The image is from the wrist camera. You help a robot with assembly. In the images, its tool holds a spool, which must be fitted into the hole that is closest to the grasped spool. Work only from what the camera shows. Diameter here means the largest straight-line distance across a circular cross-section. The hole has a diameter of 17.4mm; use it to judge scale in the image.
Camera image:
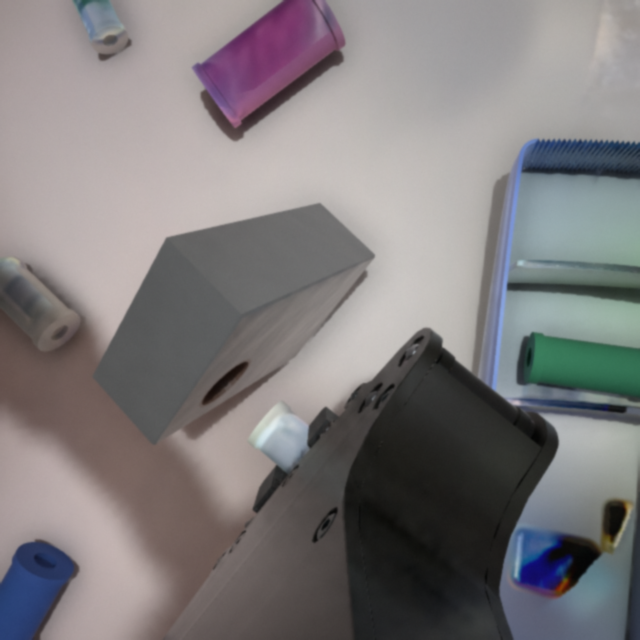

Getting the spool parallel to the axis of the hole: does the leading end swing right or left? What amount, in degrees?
6° right

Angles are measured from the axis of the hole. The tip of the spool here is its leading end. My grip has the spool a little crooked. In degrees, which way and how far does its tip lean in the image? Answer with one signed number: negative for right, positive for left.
6°
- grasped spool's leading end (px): [265, 421]
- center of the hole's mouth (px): [225, 383]
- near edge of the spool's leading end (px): [262, 418]
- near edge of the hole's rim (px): [221, 378]
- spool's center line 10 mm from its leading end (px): [292, 444]
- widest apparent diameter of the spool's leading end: 55 px
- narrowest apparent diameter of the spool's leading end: 7 px
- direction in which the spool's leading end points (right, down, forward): [-0.77, -0.61, 0.16]
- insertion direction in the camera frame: [-0.70, -0.69, 0.18]
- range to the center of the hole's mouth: 17.3 cm
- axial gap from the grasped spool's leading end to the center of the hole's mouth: 1.6 cm
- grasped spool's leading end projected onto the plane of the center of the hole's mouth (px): [226, 380]
